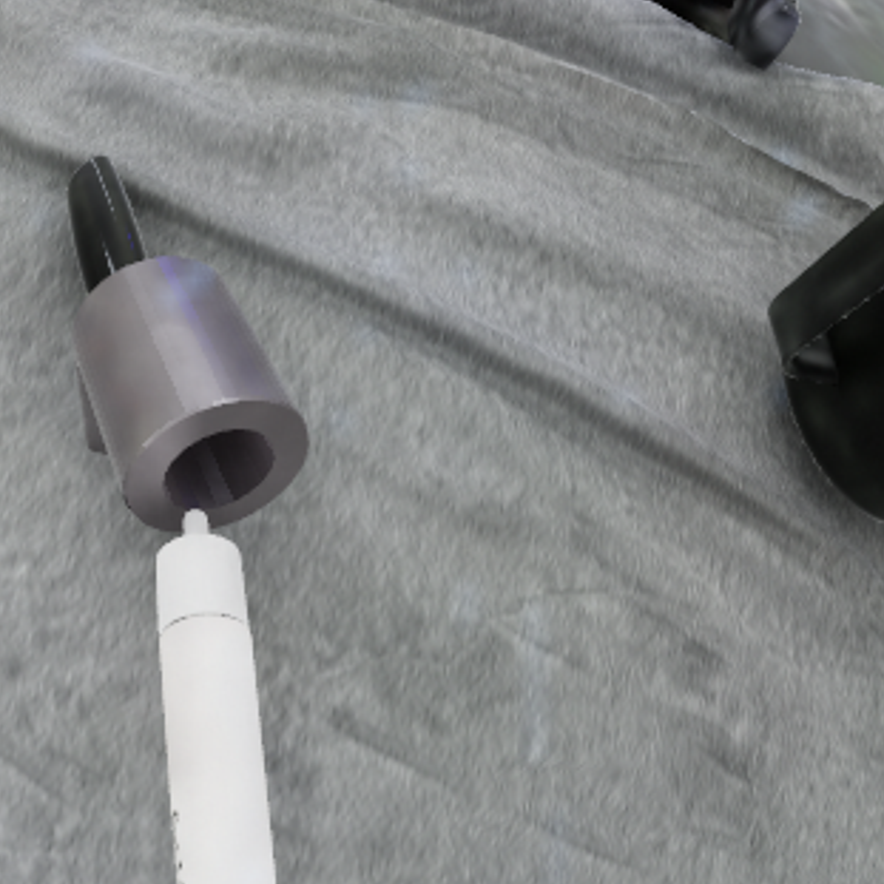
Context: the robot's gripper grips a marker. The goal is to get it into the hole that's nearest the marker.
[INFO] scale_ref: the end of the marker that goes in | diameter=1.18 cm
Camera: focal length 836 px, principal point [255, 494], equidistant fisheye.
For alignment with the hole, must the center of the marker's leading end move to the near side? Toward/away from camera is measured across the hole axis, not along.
yes

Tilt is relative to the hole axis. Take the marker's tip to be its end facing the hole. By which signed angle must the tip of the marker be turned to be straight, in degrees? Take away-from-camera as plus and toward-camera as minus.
-7°

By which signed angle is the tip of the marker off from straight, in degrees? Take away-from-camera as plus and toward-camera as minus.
+7°

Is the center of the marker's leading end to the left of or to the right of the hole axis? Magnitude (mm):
left, 5.7 mm

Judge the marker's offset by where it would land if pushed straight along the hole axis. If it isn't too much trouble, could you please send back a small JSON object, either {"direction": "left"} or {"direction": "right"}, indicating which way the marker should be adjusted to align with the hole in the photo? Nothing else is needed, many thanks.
{"direction": "right"}
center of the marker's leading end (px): [194, 512]
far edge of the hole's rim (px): [231, 502]
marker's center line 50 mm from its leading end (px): [223, 846]
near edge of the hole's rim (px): [205, 436]
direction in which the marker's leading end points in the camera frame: [-0.10, -0.76, 0.65]
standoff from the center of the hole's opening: 1.7 mm
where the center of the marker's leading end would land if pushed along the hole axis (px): [191, 503]
